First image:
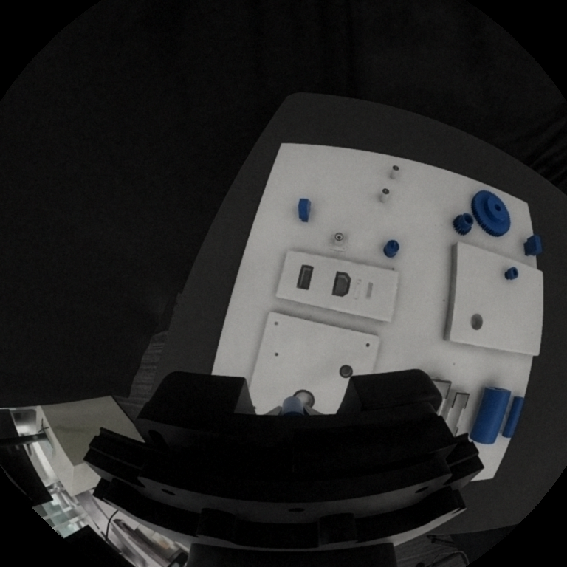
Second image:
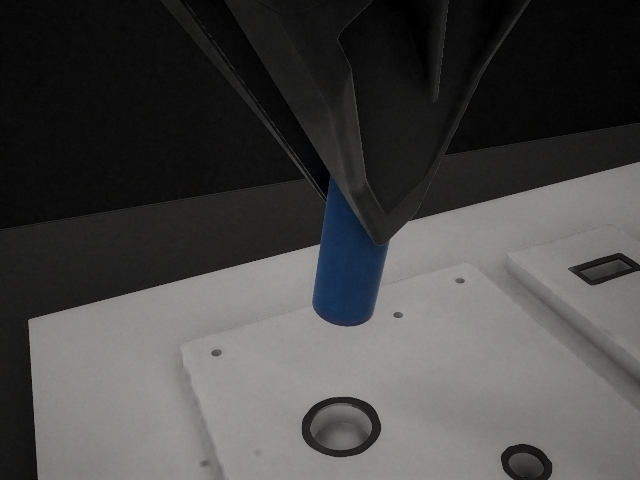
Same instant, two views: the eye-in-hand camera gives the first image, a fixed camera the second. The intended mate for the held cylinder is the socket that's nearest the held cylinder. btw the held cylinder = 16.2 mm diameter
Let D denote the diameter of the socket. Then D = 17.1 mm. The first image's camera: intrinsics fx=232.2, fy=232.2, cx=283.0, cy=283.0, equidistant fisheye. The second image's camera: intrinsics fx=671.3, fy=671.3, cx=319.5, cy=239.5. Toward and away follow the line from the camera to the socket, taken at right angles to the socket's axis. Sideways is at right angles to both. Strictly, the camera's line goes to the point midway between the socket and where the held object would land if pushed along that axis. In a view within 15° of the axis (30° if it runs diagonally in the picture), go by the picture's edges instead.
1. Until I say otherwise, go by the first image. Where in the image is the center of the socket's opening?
(303, 400)
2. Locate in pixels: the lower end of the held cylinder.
(292, 405)
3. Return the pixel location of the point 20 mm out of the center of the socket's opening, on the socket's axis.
(300, 406)
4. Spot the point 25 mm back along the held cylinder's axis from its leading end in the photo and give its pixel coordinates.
(292, 413)
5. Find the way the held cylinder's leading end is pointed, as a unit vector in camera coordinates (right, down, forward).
[0.03, 0.29, 0.96]
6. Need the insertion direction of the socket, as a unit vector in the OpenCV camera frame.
[0.20, 0.22, 0.96]
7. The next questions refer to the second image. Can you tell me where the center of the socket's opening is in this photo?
(340, 425)
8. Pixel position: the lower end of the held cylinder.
(343, 305)
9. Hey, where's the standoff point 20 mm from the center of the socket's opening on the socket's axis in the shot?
(338, 371)
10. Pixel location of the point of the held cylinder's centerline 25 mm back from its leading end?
(357, 227)
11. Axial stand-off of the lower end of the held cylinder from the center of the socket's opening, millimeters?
35.9 mm
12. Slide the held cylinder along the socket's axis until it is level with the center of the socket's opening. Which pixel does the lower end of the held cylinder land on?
(346, 406)
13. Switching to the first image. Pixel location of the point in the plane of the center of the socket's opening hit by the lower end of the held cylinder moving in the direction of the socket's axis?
(298, 394)
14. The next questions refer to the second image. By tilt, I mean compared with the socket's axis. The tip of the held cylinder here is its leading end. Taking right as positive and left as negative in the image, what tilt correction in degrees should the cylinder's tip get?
9.2°
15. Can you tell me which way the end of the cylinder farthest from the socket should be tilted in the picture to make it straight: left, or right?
Left
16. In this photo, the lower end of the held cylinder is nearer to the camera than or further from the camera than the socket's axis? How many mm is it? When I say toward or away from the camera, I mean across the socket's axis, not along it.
Further, 7.1 mm
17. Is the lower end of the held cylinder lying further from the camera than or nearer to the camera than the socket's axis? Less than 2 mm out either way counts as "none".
Further
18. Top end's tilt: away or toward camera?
toward
